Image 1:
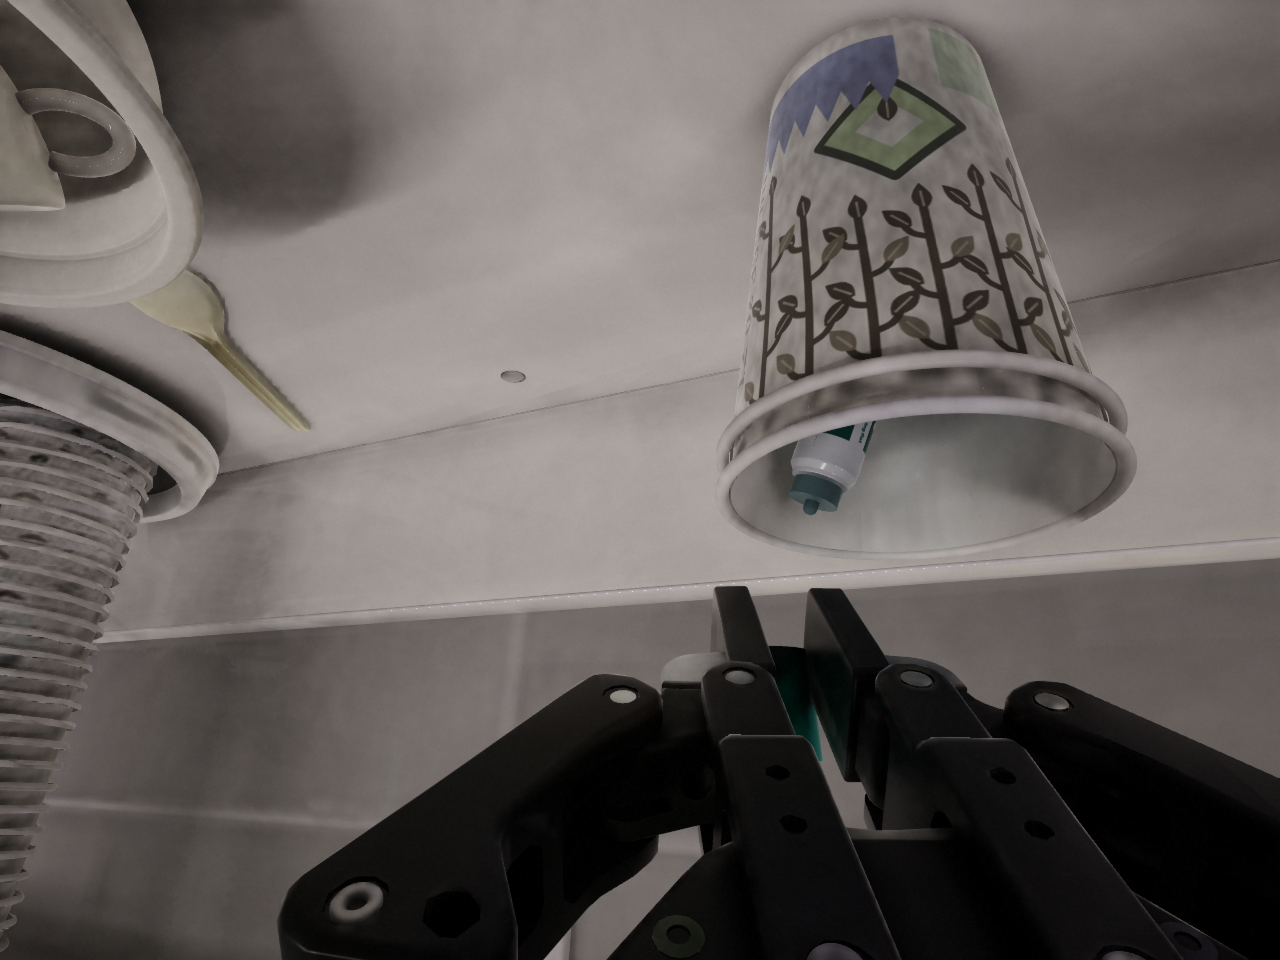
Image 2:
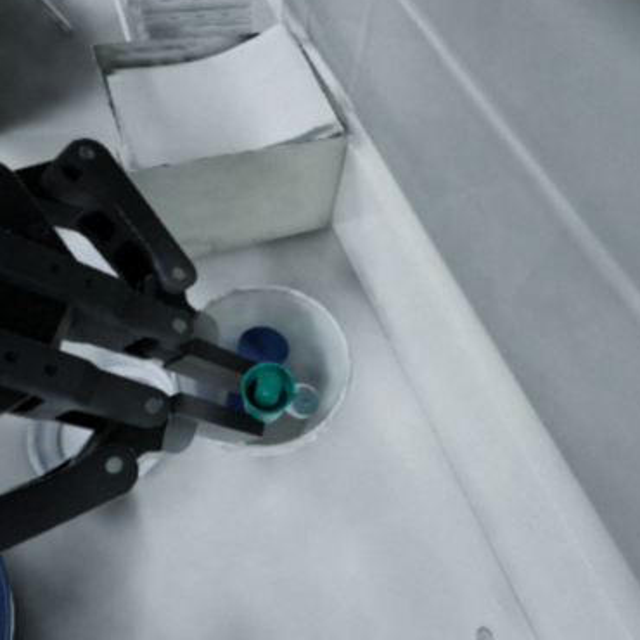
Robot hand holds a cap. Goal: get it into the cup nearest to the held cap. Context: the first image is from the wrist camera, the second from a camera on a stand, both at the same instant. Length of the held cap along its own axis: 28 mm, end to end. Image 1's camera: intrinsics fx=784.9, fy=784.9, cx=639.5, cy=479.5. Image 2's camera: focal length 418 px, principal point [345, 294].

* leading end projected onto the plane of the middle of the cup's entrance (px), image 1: [771, 501]
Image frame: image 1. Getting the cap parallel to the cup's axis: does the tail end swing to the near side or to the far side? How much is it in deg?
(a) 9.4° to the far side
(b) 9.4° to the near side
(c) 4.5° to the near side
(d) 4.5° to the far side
c
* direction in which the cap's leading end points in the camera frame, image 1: [0.03, -0.94, 0.33]
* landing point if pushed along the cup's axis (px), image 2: [264, 423]
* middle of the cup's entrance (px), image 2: [265, 360]
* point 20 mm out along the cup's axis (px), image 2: [264, 345]
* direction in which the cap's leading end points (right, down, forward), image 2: [-0.24, 0.49, 0.84]
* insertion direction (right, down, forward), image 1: [0.05, -0.92, 0.40]
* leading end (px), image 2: [264, 404]
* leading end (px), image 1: [773, 650]
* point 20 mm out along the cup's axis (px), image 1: [917, 585]
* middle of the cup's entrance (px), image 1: [909, 501]
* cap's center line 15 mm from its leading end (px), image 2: [267, 393]
